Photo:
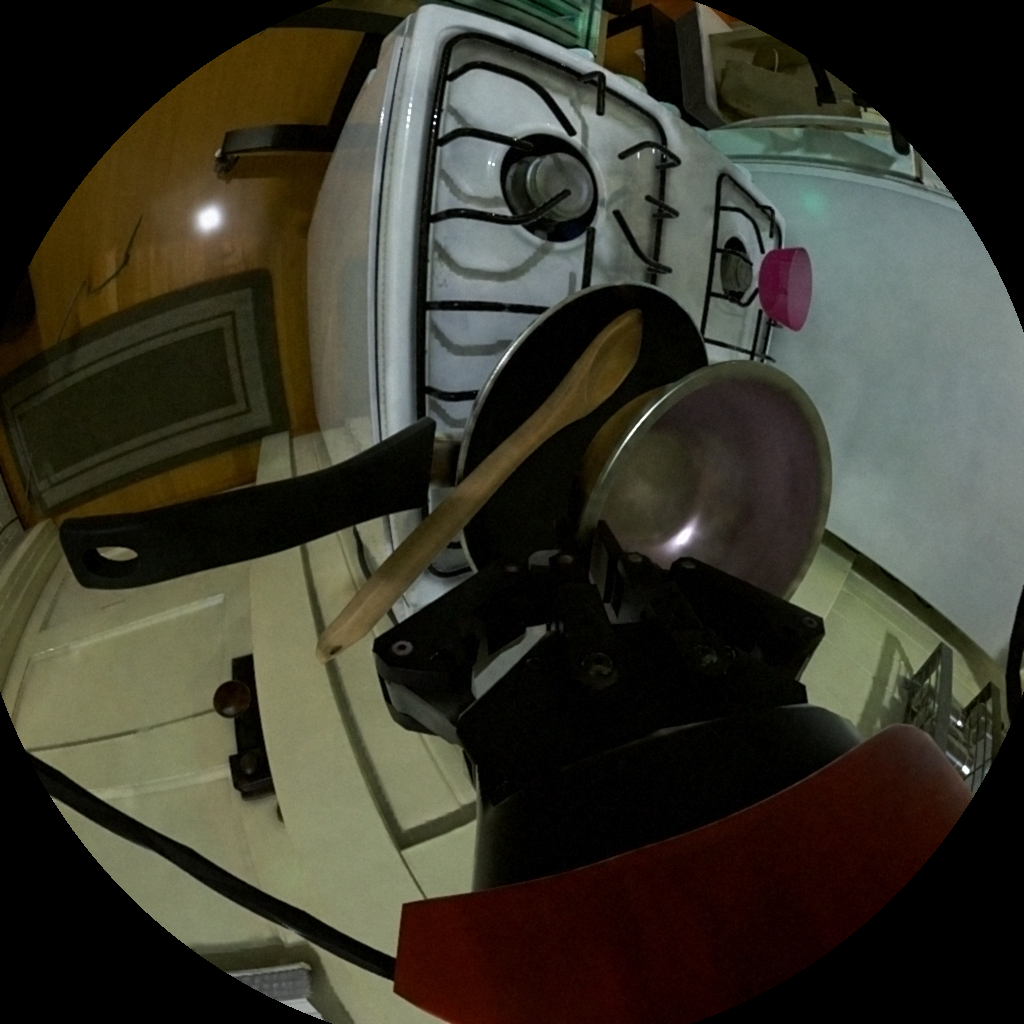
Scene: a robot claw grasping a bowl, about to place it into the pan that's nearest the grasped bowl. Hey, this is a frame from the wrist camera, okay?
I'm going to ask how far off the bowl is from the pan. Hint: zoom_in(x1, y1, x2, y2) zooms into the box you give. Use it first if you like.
zoom_in(410, 260, 970, 820)
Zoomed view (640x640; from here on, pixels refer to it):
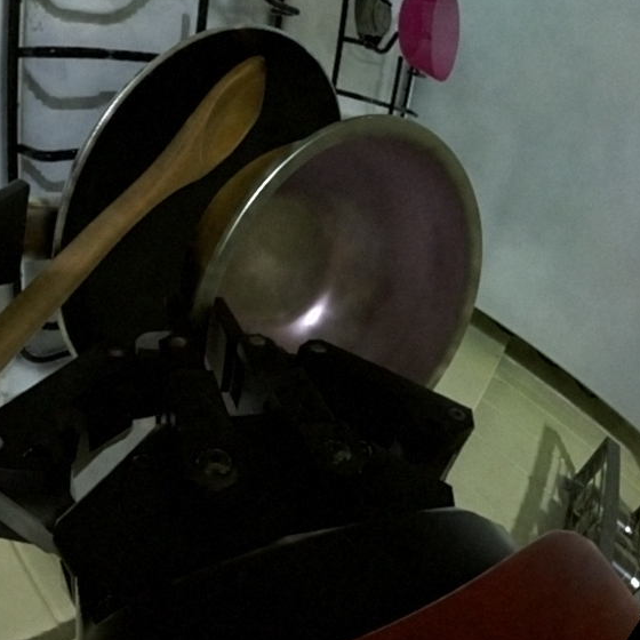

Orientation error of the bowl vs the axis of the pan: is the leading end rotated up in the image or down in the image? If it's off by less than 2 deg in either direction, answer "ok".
ok

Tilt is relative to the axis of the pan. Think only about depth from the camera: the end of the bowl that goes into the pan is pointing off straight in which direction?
Away from the camera

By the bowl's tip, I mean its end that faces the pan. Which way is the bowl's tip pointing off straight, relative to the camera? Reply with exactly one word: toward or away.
away

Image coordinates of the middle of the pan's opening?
(238, 232)

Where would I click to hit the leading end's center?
(274, 261)

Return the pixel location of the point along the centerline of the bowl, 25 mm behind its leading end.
(296, 274)

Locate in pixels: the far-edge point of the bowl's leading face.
(320, 288)

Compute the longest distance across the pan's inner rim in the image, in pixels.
386

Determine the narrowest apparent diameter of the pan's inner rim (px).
250

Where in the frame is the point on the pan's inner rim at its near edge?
(88, 151)

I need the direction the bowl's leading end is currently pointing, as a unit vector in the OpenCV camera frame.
[-0.18, -0.35, 0.92]

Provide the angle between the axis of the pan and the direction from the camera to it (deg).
55

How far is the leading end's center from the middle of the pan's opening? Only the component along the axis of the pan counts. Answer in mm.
34.6 mm

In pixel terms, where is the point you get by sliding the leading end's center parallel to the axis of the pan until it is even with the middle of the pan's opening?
(235, 238)

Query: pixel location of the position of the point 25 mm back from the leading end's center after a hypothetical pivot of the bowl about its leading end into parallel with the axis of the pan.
(306, 280)
